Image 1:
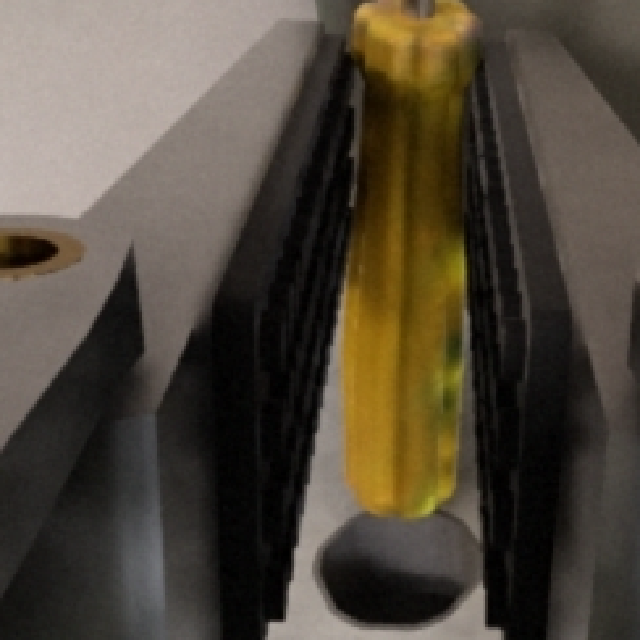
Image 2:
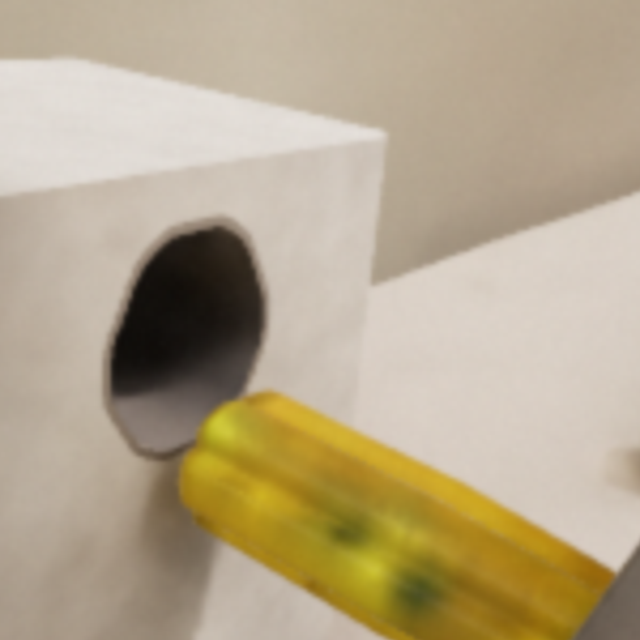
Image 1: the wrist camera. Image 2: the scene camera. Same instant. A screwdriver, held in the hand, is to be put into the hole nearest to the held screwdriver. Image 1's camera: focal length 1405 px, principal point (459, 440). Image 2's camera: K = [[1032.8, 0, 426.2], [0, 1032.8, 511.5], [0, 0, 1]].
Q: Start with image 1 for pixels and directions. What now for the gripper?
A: Swing the screwdriver's rear end 7 degrees to the left and 2 degrees toward the viewer, pivoting on its leading end. Shift the screwdriver 8.6 mm toward the viewer. Then slide it straight in.
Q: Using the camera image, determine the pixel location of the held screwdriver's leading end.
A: (400, 492)
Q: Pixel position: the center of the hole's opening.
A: (399, 563)
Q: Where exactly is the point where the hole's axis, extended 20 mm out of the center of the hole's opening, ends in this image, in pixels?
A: (380, 432)
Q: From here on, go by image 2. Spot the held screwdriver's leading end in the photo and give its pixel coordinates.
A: (222, 453)
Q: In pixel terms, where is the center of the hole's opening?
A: (194, 346)
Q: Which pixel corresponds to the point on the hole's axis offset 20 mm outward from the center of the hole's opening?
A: (423, 425)
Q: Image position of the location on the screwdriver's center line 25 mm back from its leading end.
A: (481, 599)
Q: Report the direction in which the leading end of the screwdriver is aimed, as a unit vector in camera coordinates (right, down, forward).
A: [-0.81, -0.43, 0.40]
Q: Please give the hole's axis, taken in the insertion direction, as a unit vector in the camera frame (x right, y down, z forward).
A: [-0.88, -0.33, 0.35]
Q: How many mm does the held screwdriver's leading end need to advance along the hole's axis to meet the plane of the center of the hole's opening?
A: 2.5 mm
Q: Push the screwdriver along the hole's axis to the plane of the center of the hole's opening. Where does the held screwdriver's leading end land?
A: (197, 444)
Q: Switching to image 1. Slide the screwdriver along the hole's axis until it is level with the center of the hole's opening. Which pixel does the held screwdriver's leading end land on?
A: (402, 507)
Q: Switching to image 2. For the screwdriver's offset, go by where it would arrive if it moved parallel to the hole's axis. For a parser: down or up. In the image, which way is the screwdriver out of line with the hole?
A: down
